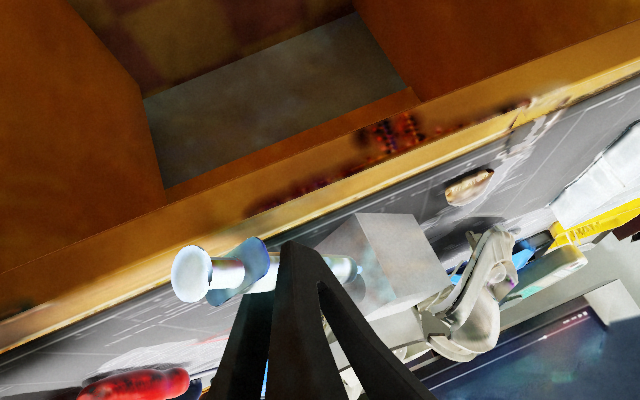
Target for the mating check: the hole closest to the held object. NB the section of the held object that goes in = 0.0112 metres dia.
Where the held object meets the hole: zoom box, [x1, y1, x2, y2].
[280, 200, 420, 340]
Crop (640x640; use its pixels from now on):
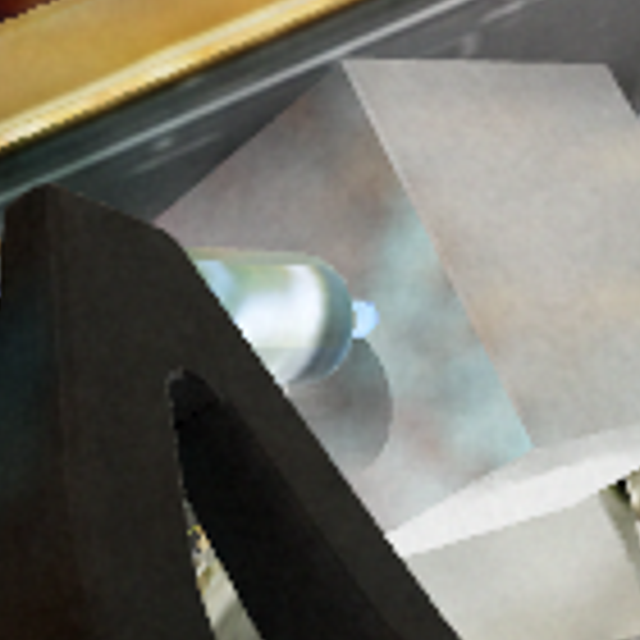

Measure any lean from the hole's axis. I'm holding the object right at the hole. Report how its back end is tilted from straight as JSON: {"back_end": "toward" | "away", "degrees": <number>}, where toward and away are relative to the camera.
{"back_end": "toward", "degrees": 13}

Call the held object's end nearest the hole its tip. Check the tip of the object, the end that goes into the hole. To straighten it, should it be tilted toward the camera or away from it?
Toward the camera

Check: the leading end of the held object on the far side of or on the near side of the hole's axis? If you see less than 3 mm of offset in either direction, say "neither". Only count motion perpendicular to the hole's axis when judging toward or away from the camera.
Near side

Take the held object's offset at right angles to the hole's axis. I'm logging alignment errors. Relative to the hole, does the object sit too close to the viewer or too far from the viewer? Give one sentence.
It sits too close to the viewer.

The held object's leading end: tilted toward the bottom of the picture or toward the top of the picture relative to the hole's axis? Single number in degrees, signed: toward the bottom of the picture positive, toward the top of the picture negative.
3

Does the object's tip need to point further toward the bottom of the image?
No
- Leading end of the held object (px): (361, 316)
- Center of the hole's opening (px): (330, 398)
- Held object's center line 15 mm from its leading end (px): (282, 318)
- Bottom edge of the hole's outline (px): (344, 478)
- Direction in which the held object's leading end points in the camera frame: [0.54, 0.14, 0.83]
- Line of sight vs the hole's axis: 41°
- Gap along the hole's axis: 7 mm
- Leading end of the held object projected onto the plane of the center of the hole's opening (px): (405, 310)
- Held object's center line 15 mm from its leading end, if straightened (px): (251, 332)
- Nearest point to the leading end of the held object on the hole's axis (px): (286, 407)
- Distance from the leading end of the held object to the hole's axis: 13 mm
